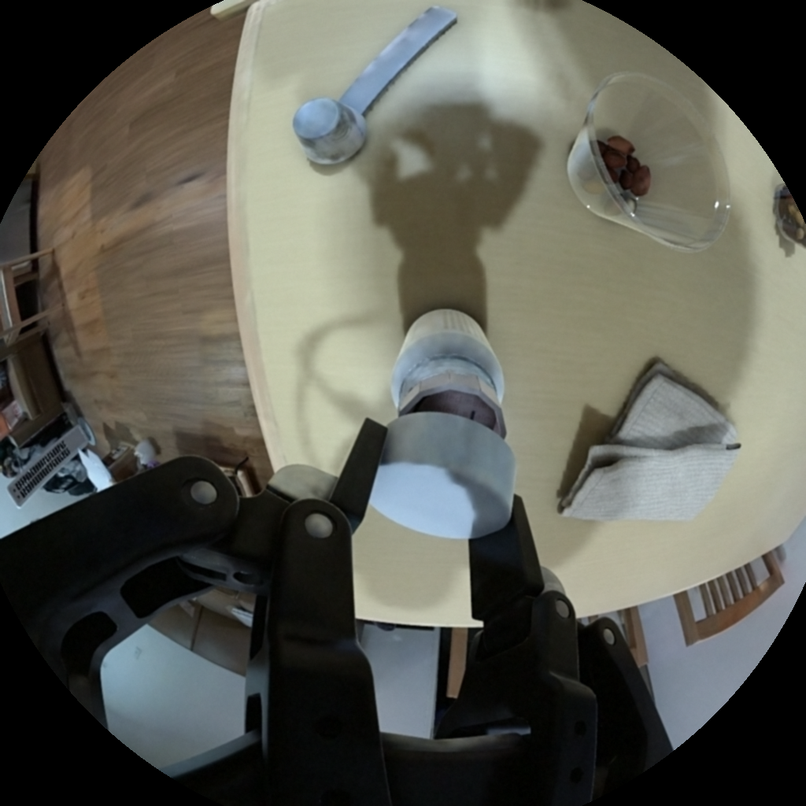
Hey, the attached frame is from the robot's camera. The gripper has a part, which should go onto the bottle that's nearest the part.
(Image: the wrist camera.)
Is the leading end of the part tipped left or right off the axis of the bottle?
Right
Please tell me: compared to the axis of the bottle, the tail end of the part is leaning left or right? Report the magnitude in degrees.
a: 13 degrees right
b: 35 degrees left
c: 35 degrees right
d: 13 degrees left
d
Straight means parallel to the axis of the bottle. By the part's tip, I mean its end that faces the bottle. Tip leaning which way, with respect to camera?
Toward the camera.
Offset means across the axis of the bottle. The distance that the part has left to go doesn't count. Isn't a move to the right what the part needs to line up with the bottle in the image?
Yes
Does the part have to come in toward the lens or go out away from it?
in
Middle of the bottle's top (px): [451, 435]
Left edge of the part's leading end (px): [379, 450]
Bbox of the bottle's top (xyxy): [395, 383, 507, 477]
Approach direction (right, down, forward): [0.11, -0.47, 0.88]
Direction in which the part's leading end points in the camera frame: [0.30, -0.68, 0.67]
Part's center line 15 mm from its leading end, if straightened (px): [445, 495]
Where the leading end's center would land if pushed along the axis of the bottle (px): [445, 441]
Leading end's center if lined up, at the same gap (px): [451, 455]
